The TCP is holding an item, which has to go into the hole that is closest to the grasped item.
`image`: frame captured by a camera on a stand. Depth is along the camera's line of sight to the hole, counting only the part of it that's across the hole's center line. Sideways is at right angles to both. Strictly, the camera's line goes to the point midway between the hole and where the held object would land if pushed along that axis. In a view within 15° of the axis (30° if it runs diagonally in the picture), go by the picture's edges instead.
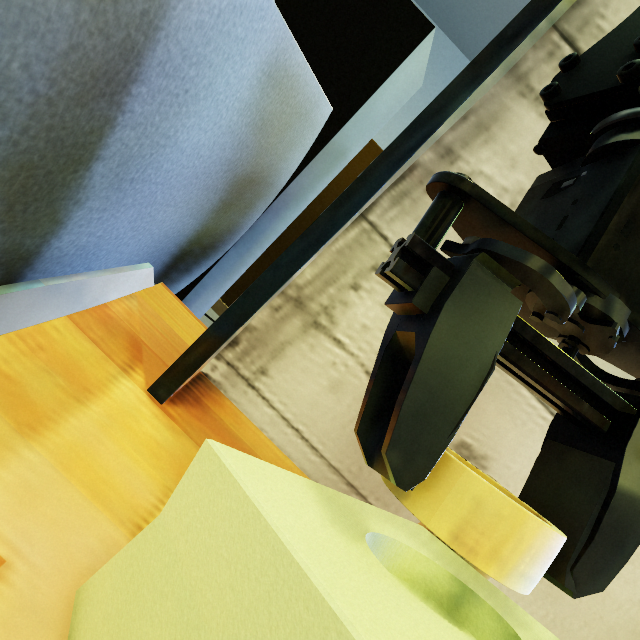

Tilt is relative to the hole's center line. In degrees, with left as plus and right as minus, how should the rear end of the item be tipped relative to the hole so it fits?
+6°
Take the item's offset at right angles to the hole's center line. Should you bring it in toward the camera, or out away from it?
Out away from it
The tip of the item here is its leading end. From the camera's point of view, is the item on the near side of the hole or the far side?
The near side.
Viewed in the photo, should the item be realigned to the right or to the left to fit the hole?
Right
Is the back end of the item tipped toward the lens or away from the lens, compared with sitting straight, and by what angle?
Toward the lens, 2°
